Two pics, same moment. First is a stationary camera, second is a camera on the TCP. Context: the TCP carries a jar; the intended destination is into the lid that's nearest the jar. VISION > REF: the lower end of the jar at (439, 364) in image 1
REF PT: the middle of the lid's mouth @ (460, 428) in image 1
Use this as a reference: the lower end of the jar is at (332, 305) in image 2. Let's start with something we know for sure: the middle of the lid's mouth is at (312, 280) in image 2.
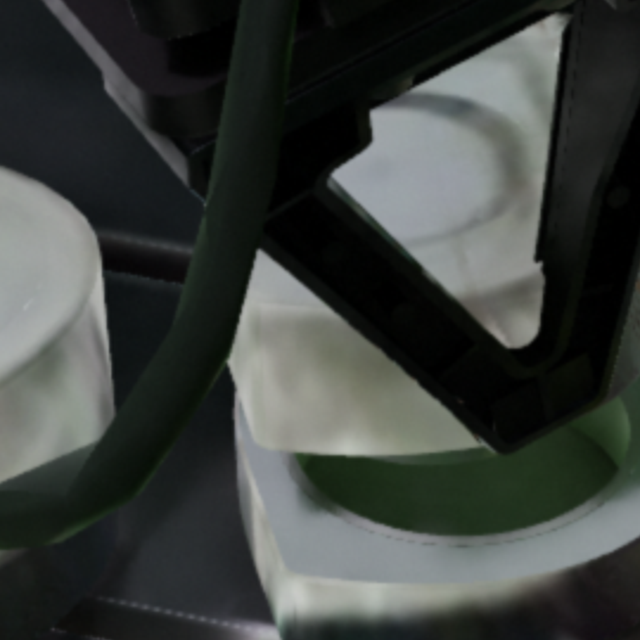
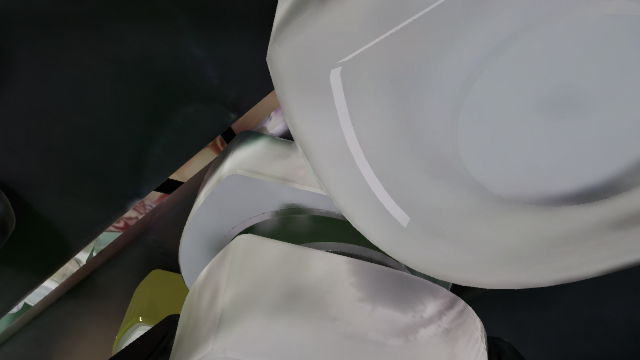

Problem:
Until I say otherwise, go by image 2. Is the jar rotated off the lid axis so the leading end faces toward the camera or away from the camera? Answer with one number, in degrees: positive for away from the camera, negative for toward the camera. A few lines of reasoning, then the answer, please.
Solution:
If it were straight, the jar would be seen about 55° from end-on
It's seen about 52° from end-on
Its back end leans 55 - 52 = 3° toward the camera, so its leading end points away from the camera
Answer: 3
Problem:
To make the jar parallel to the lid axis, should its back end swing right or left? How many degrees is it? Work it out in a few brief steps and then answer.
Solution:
Leading end at (332, 305)
10 mm back along its center line: (329, 350)
If it were straight, that would be at (328, 351)
The difference has a component of 0.2 px right
At about 5.49 px/mm, that's 0.2 / 5.49 = 0.0 mm
Its back end leans asin(0.0 / 10) = 0° that way
Answer: 0 degrees
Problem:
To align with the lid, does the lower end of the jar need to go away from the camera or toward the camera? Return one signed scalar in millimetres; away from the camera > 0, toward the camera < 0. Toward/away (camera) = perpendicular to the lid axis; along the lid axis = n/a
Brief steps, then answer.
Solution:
Image 2: leading end at (332, 305), lid at (312, 280)
Image 1: leading end at (439, 364), lid at (460, 428)
Let g be the gap along the axis, d the offset away from image 2's camera, and s the offset to the right in image 2
s ≈ 4.5 mm
In image 2 it looks 4.4 mm out along the axis: 0.8 g + 0.6 d - 0.01 s = 4.4
In image 1 it looks -2.4 mm across the axis (right is positive): 0.91 d - 0.41 s = -2.4
Solving: g = 6.0 mm, d = -0.6 mm
Answer: 0.6
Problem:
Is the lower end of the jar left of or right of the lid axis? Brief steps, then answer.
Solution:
Leading end at (332, 305), lid at (312, 280)
Gap along the axis ≈ 6.1 mm
Pushed straight in, it lands at (334, 280)
Its miss has a component of 21.8 px right
Scale that way ≈ 4.9 px/mm
Offset = 21.8 / 4.9 = 4.4 mm
Answer: right
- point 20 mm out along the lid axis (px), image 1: (459, 284)
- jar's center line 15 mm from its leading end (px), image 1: (431, 258)
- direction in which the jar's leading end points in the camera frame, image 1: [0.05, 0.80, 0.59]
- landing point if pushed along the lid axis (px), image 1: (439, 407)
